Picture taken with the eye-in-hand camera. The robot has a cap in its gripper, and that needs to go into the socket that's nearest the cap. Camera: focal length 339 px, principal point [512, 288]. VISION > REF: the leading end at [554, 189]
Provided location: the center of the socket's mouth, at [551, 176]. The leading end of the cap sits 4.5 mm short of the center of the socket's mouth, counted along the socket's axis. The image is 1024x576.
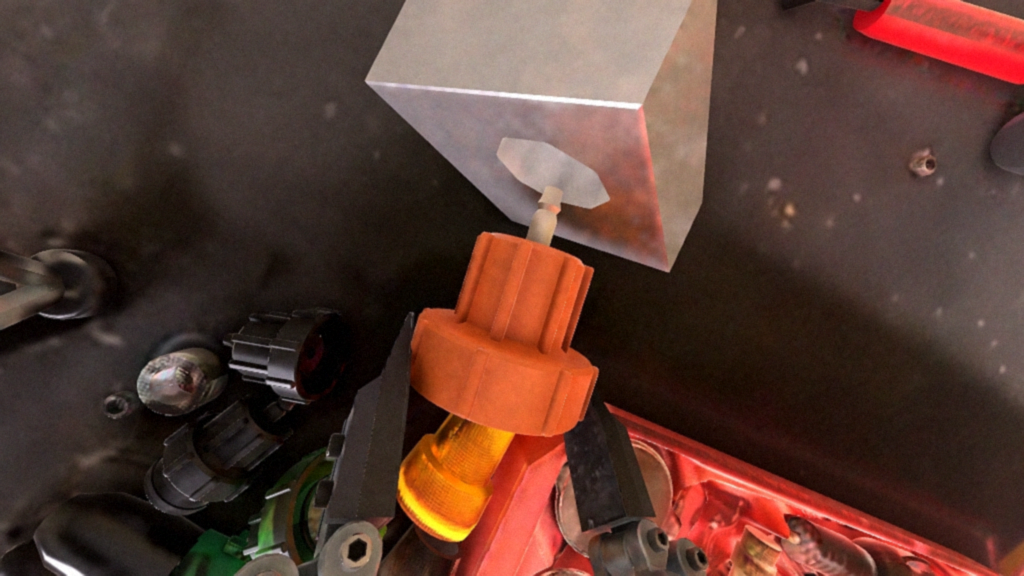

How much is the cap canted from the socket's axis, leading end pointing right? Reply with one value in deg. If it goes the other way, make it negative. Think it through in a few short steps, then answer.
Leading end at [554, 189]
50 mm back along its center line: [509, 330]
If it were straight, that would be at [489, 323]
The difference has a component of 22.0 px right
At about 2.96 px/mm, that's 22.0 / 2.96 = 7.4 mm
Its tail end leans asin(7.4 / 50) = 9° that way, so its leading end points left
Answer: -9
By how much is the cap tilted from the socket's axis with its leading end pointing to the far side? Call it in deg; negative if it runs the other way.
-4
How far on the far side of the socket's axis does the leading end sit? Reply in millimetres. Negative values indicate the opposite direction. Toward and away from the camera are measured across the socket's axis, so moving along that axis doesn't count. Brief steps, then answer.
Leading end at [554, 189], socket at [551, 176]
Gap along the axis ≈ 4.5 mm
Pushed straight in, it lands at [560, 177]
Its miss has a component of 3.1 px to the near side
Scale that way ≈ 1.13 px/mm
Offset = 3.1 / 1.13 = 2.7 mm
Answer: -2.7
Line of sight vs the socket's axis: 69°
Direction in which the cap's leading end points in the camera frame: [0.30, -0.95, -0.03]
